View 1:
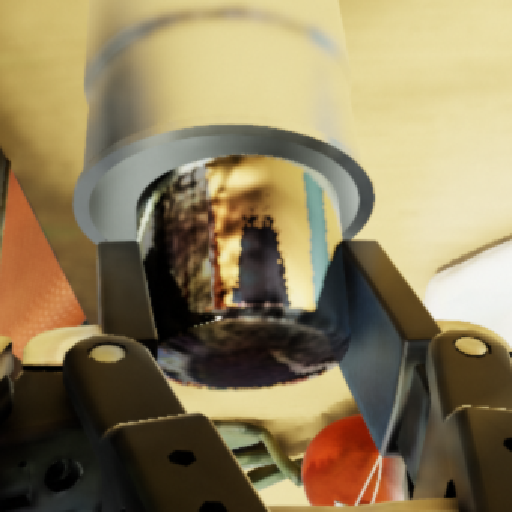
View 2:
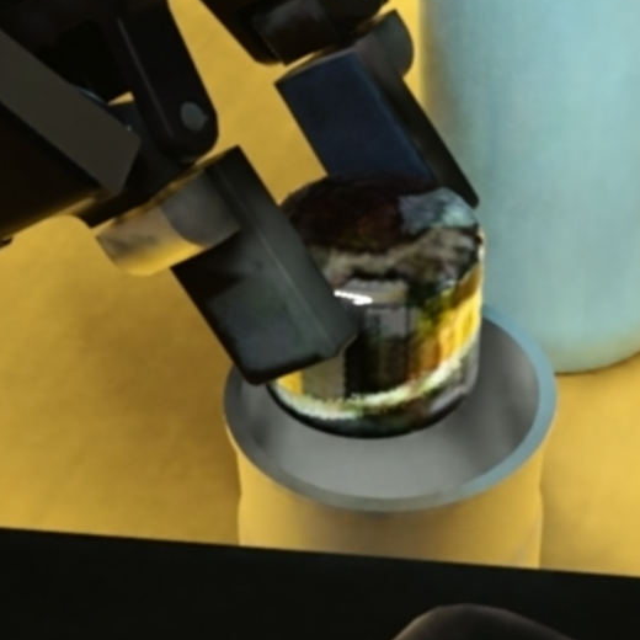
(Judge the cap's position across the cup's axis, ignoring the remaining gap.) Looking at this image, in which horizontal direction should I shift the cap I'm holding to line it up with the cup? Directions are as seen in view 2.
To the right.
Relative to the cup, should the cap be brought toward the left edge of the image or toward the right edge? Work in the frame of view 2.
It should be brought toward the right edge.
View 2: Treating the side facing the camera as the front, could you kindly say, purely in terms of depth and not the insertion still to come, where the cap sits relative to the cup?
Behind it
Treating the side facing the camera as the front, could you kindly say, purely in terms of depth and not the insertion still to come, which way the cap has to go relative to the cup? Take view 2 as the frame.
Toward the front
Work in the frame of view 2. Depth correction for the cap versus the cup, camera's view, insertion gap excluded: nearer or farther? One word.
nearer
